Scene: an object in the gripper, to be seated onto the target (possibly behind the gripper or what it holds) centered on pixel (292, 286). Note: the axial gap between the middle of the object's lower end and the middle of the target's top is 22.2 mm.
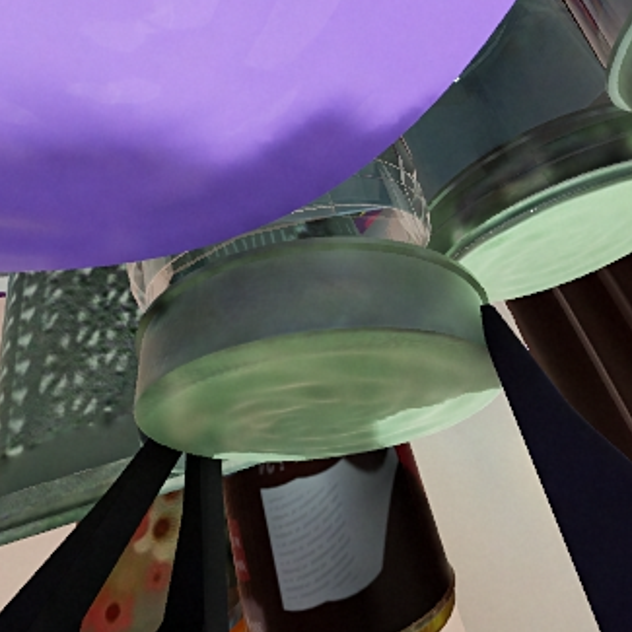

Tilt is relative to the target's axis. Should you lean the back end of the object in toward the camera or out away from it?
away

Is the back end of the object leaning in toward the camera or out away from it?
toward

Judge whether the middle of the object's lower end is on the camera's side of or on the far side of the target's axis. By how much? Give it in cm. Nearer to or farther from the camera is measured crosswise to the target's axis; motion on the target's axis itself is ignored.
0.05 cm to the camera's side

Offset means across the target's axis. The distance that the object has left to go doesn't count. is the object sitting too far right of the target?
yes
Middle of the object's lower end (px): [316, 353]
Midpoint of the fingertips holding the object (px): [319, 366]
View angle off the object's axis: 63.5°
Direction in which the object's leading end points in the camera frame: [-0.10, -0.80, 0.59]
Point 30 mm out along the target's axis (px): [318, 381]
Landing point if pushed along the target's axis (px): [297, 284]
